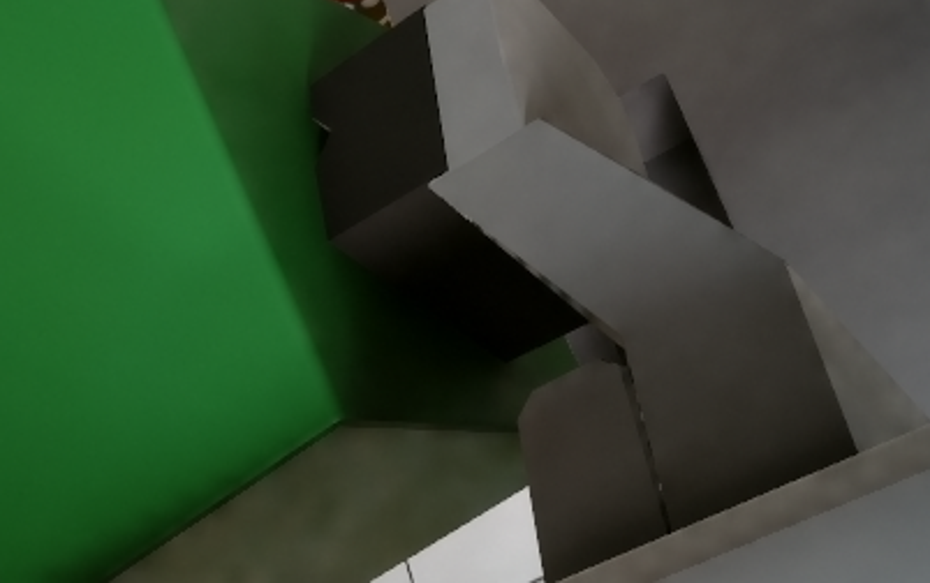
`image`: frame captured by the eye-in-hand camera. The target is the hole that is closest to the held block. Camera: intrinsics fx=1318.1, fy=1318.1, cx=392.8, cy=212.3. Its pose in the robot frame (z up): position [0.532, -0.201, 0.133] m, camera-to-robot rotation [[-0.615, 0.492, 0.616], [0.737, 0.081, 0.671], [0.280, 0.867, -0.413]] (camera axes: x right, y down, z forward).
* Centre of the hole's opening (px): [626, 258]
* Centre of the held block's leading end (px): [381, 305]
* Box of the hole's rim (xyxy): [487, 71, 791, 451]
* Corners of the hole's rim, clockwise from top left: [487, 172], [664, 71], [791, 360], [587, 451]
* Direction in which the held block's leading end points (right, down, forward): [0.52, 0.16, 0.84]
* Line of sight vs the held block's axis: 33°
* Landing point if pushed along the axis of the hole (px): [653, 376]
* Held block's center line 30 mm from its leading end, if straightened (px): [121, 236]

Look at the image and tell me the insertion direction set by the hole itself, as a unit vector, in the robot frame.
[0.26, 0.97, 0.00]

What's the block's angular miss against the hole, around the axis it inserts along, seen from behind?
7 degrees counterclockwise

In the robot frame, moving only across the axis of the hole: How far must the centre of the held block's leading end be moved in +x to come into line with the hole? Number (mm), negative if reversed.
-2.3

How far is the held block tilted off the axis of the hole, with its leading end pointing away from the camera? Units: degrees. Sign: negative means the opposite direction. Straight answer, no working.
3

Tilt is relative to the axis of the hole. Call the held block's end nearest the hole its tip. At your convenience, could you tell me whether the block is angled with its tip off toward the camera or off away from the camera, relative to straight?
Away

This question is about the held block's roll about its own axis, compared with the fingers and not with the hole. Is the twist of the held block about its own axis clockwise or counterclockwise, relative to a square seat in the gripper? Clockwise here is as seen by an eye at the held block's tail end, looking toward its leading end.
Counterclockwise

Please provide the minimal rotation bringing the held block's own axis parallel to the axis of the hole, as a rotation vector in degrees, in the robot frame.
[3, -1, 1]

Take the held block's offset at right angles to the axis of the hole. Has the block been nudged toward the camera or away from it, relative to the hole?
Toward it

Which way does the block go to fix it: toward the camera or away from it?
Away from the camera, 8.3 mm.

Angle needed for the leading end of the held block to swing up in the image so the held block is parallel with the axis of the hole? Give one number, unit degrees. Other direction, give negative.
-2

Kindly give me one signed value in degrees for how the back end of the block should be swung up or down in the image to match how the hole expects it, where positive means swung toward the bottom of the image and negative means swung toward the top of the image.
-2°
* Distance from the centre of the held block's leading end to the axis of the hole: 14.9 mm
